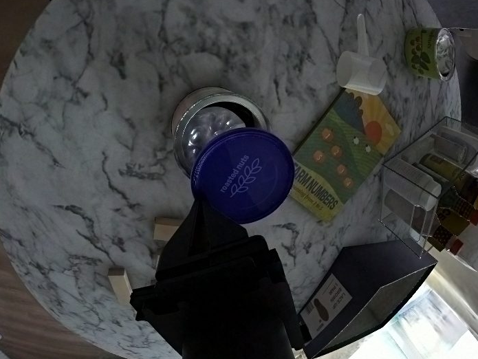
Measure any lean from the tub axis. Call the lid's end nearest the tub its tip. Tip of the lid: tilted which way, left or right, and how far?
5° to the right

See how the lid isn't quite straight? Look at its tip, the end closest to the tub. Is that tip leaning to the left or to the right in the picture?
Right

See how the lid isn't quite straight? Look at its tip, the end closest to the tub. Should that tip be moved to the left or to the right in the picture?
Left

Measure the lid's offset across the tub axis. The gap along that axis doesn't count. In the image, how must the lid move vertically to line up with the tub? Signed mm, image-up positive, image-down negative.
+26.4 mm

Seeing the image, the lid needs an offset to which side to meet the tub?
The left

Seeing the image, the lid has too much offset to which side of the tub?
The right
